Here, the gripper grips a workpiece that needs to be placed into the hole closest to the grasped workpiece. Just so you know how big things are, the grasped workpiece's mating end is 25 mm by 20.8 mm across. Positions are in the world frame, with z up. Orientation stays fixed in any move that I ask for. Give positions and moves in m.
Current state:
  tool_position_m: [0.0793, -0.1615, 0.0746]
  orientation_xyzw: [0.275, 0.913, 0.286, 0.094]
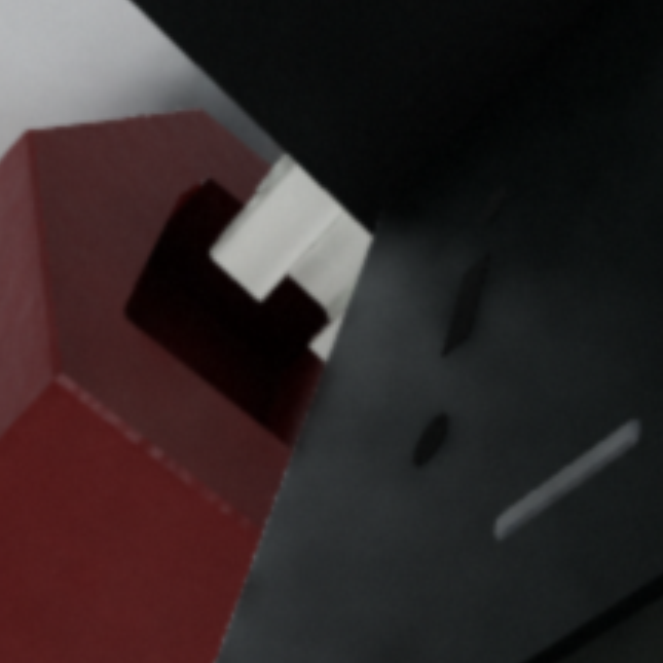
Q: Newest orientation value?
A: [0.275, 0.913, 0.286, 0.094]

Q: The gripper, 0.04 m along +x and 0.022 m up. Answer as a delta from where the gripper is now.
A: [0.0400, 0.0000, 0.0220]
